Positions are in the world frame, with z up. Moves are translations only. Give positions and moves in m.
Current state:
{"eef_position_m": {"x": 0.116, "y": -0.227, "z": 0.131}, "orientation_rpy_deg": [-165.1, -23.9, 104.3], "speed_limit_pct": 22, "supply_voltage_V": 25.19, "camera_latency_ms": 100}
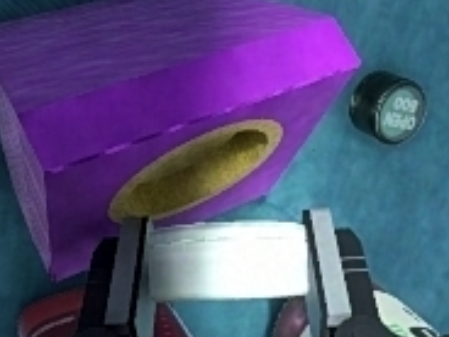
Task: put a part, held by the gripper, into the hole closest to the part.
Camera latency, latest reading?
100 ms
